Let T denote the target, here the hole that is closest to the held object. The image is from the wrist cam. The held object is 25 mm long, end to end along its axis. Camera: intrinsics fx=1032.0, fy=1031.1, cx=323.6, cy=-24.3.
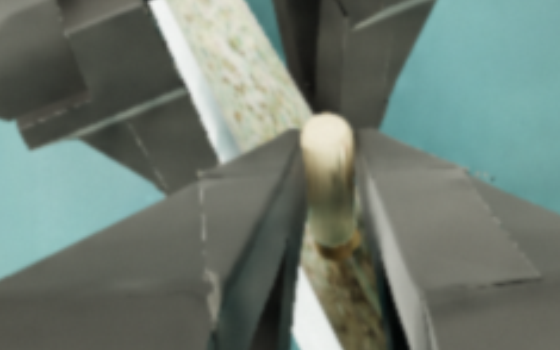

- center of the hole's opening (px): (337, 239)
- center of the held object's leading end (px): (332, 232)
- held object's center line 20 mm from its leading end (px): (327, 148)
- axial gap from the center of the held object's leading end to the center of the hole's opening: 5.7 mm
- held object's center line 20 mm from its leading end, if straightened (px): (319, 156)
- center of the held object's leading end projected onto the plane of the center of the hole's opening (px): (336, 252)
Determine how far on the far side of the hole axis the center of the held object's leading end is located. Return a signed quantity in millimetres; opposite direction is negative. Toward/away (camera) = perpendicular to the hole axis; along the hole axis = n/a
-2.4
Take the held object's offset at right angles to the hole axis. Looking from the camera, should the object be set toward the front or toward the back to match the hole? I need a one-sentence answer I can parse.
It should be set toward the back.
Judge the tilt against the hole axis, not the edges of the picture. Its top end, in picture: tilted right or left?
right
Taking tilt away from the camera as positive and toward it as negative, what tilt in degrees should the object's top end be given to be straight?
-4.3°
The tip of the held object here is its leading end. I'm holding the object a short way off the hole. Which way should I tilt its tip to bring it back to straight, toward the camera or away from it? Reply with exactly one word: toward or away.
away
